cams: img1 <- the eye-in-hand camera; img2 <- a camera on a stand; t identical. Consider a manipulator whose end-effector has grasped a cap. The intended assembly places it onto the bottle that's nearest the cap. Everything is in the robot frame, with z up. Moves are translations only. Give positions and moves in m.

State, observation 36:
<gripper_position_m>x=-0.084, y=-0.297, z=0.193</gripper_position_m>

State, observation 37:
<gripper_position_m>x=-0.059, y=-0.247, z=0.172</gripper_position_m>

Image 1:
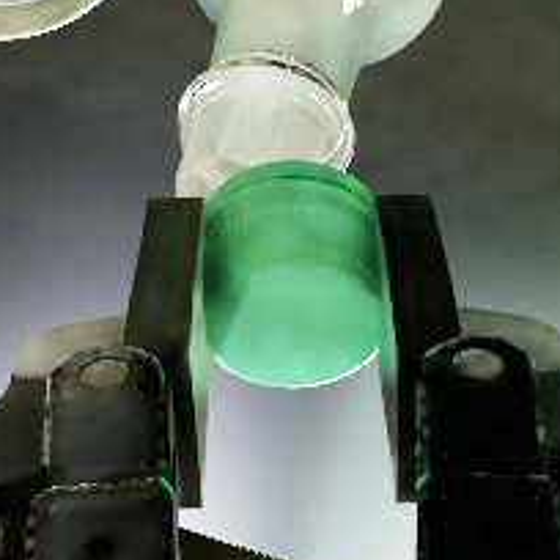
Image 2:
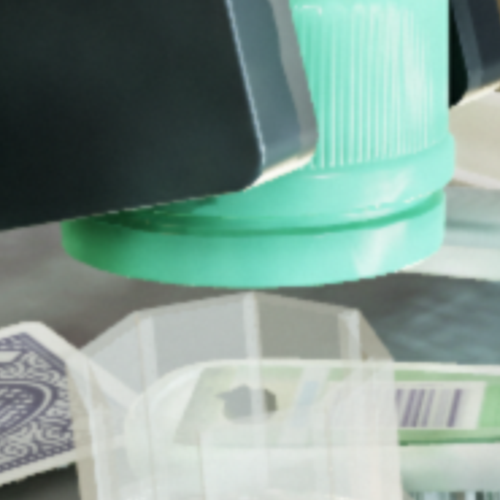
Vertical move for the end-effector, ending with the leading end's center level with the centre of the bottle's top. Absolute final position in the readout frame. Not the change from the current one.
x=-0.059, y=-0.247, z=0.167
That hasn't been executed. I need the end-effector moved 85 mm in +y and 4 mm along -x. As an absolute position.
x=-0.063, y=-0.162, z=0.172
